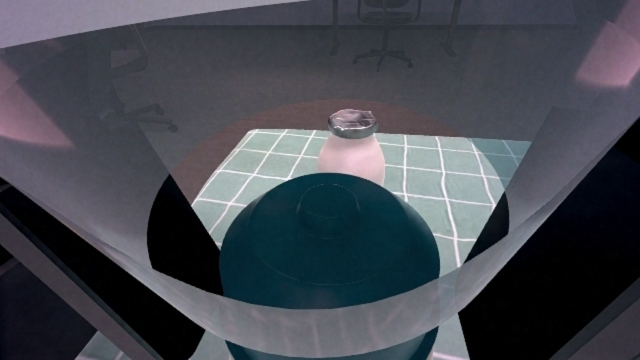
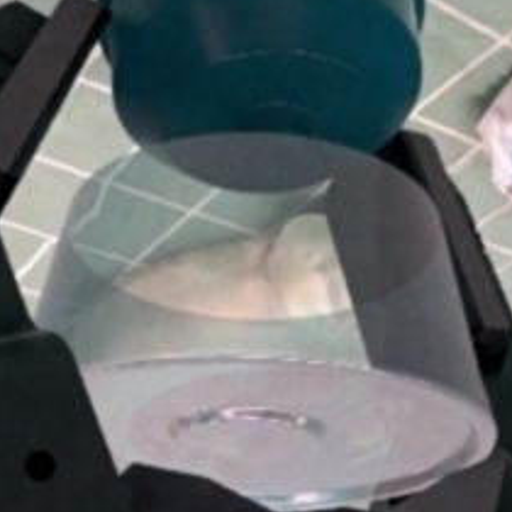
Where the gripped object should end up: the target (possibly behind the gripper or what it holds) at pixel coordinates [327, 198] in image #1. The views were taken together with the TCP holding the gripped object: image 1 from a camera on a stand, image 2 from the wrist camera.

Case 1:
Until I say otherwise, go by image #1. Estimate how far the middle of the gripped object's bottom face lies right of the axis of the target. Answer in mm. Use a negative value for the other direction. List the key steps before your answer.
Leading end at (322, 175), target at (327, 198)
Gap along the axis ≈ 9.7 mm
Pushed straight on, it lands at (323, 223)
Its miss has a component of 4.9 px left
Scale that way ≈ 5.82 px/mm
Offset = 4.9 / 5.82 = 0.8 mm
So: -0.8
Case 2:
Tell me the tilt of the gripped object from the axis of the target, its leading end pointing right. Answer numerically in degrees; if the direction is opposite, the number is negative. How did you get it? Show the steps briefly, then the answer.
Leading end at (322, 175)
20 mm back along its center line: (306, 23)
If it were straight, that would be at (318, 19)
The difference has a component of 10.9 px left
At about 9.74 px/mm, that's 10.9 / 9.74 = 1.1 mm
Its rear end leans asin(1.1 / 20) = 3° that way, so its leading end points right
So: 3
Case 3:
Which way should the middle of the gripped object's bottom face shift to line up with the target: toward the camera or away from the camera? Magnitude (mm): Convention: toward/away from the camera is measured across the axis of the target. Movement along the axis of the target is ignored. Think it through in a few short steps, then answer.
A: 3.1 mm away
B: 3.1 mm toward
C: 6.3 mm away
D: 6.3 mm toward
Image #1: leading end at (322, 175), target at (327, 198)
Image #2: leading end at (254, 241), target at (273, 154)
Let g be the gap along the axis, d the offset away from image #1's camera, and s the offset to the right in image #1
s ≈ -0.8 mm
In image #1 it looks 3.4 mm out along the axis: 0.77 g + 0.64 d + 0.01 s = 3.4
In image #2 it looks 10.9 mm out along the axis: 0.79 g - 0.56 d + 0.27 s = 10.9
Solving: g = 9.6 mm, d = -6.3 mm
So: C
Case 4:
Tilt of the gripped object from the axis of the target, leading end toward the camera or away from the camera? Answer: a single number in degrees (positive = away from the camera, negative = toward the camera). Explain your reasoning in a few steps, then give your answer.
If it were straight, the gripped object would be seen about 55° from end-on
It's seen about 50° from end-on
Its rear end leans 55 - 50 = 5° toward the camera, so its leading end points away from the camera
So: 5
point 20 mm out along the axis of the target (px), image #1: (326, 89)
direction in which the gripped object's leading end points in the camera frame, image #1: [0.08, 0.75, 0.66]
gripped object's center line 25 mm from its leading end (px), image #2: (247, 437)
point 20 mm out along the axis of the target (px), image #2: (286, 289)
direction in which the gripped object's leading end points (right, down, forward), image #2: [0.02, -0.82, 0.58]
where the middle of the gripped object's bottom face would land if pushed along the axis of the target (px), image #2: (250, 181)
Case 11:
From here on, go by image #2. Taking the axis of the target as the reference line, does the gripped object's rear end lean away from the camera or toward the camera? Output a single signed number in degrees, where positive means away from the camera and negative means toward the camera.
3
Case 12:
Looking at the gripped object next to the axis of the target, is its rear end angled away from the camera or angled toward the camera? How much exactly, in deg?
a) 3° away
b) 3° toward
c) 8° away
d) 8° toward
a
